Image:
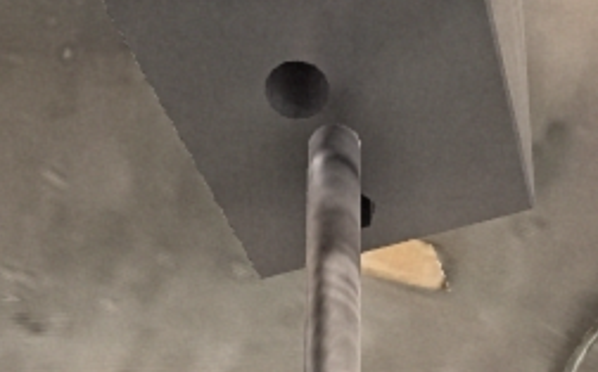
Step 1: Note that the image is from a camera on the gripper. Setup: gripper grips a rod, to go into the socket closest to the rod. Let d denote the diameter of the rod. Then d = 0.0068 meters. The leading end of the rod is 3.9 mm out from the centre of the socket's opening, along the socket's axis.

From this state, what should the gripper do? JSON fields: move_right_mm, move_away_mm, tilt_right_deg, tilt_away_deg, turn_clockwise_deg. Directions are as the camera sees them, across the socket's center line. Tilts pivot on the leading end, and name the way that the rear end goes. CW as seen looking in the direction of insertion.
{"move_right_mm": -4.9, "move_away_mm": -4.6, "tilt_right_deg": 0, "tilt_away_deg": 1, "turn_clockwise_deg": 0}
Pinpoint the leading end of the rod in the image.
(334, 146)
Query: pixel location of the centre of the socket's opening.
(297, 90)
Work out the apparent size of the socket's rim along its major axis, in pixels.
66 px
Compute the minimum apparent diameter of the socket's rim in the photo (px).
58 px
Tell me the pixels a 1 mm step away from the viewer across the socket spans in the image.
7.1
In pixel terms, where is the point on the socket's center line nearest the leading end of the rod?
(296, 114)
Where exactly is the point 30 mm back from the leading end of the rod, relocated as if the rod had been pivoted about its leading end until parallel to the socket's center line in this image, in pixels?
(332, 338)
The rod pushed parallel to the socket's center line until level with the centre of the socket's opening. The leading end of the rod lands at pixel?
(334, 123)
